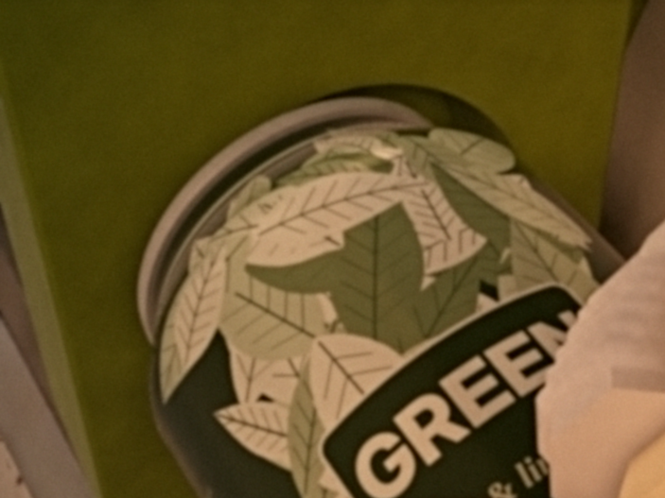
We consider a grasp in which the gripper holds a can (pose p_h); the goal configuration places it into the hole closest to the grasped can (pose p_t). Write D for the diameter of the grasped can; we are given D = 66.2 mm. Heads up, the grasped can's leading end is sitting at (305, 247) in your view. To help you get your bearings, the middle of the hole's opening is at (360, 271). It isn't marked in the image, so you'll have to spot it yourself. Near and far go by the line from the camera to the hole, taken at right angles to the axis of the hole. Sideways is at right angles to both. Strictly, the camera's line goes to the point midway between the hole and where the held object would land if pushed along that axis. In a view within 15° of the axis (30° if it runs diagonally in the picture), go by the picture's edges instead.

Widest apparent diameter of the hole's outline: 399 px
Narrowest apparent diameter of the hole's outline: 303 px
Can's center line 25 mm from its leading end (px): (390, 355)
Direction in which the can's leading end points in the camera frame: [-0.57, -0.68, 0.47]
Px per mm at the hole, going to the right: 5.7
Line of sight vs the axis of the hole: 41.8°
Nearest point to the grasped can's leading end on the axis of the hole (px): (387, 303)

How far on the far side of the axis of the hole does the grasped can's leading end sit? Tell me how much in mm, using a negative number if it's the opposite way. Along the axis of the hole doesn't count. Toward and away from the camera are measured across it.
-20.5

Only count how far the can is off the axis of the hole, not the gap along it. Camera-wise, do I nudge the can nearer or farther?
farther

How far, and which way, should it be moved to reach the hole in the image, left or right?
4.6 mm right

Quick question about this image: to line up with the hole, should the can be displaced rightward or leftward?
It should be displaced rightward.

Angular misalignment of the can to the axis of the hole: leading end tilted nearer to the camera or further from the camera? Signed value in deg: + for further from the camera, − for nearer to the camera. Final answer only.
-12.3
